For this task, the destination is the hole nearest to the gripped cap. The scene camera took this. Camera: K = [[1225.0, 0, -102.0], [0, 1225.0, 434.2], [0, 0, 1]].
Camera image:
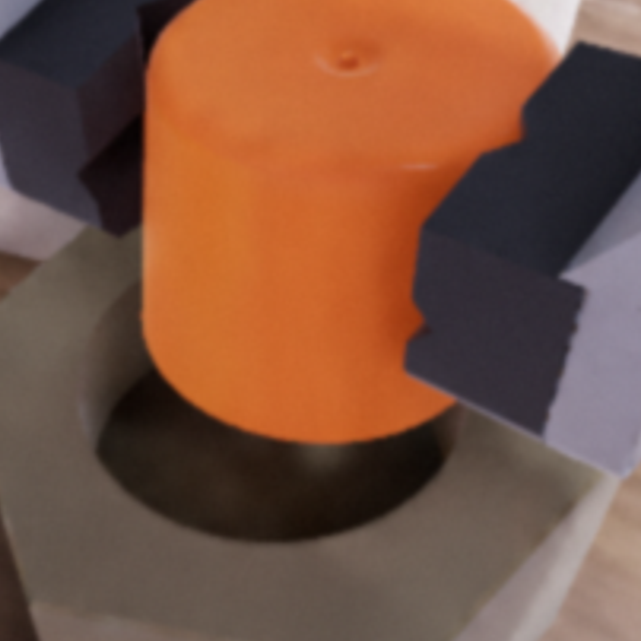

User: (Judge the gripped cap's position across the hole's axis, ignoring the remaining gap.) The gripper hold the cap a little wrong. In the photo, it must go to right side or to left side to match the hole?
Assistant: Left side
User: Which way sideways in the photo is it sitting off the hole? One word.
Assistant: right
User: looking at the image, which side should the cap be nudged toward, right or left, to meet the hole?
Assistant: left
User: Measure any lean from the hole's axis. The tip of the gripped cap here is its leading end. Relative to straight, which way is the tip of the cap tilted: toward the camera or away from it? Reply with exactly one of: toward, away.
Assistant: toward
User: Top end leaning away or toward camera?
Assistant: away
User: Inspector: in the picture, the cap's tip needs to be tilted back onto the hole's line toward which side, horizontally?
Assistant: Right
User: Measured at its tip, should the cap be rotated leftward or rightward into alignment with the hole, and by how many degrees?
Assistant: Rightward, 3°
